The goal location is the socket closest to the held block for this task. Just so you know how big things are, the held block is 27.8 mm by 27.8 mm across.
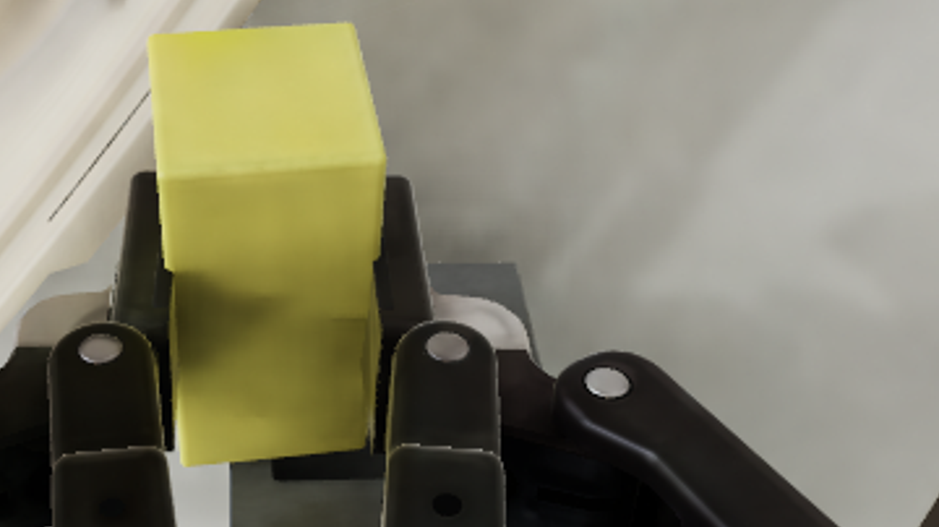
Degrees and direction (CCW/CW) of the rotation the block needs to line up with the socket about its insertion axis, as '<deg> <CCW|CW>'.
5 CW

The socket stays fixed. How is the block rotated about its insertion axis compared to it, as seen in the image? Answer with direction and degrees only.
counterclockwise 5 degrees

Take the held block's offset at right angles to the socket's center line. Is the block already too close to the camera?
No

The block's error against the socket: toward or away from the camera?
Away

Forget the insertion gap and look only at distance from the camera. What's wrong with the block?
Too far from the camera.

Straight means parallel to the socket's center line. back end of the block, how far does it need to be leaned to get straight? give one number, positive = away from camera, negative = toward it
+7°

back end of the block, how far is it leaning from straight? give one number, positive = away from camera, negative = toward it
-7°

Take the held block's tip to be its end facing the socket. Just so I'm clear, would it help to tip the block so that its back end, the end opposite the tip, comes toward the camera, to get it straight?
No

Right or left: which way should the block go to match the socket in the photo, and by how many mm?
Right, 15.5 mm

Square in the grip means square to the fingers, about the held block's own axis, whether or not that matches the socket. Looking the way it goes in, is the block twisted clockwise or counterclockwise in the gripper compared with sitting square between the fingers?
It's twisted counterclockwise in the gripper.

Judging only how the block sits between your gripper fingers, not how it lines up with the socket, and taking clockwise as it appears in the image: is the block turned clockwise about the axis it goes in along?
No
